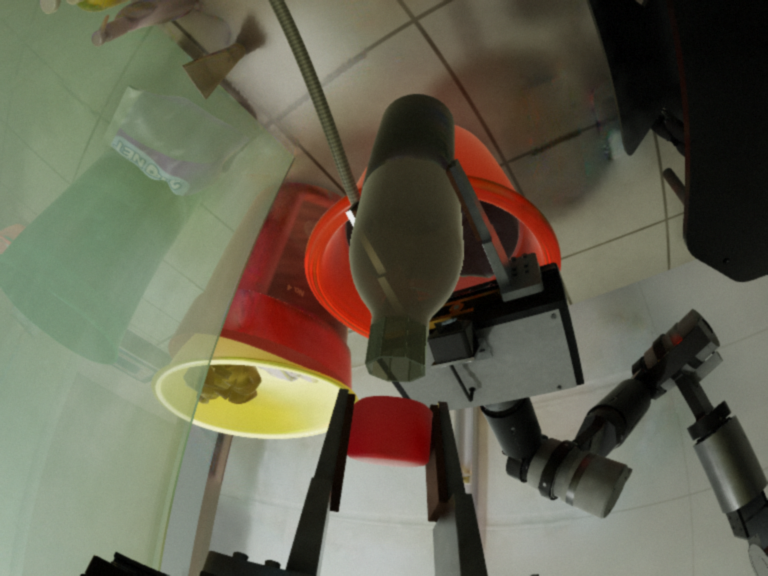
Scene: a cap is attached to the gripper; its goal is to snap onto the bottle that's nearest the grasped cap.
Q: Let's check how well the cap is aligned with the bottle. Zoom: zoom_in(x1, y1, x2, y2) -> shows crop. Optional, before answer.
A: zoom_in(340, 330, 490, 480)
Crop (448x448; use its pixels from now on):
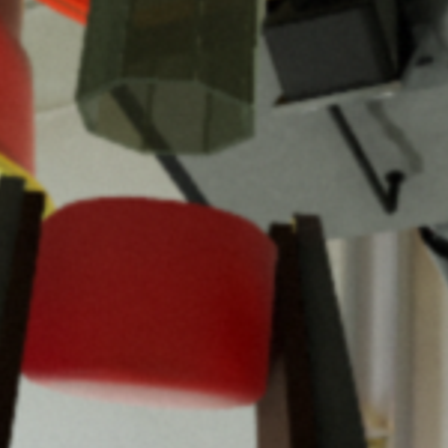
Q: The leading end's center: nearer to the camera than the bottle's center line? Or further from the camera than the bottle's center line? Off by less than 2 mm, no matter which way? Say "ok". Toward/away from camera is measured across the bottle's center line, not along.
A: ok
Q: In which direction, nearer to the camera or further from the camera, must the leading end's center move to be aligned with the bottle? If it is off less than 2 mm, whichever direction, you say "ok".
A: ok
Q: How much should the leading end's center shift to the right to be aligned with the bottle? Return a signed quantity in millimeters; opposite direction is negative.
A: 0
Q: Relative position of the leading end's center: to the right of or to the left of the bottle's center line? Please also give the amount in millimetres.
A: 0 mm
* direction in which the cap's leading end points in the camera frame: [0.11, -0.83, 0.55]
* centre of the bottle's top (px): (166, 120)
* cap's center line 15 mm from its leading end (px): (146, 337)
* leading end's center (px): (159, 227)
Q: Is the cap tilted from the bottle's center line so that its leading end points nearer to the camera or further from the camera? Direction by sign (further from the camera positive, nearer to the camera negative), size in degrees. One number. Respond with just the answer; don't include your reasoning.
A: -5
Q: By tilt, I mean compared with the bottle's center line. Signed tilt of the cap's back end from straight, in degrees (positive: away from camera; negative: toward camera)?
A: +5°
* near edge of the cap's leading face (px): (161, 195)
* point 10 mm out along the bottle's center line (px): (160, 186)
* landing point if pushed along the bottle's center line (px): (168, 122)
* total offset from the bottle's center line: 1 mm
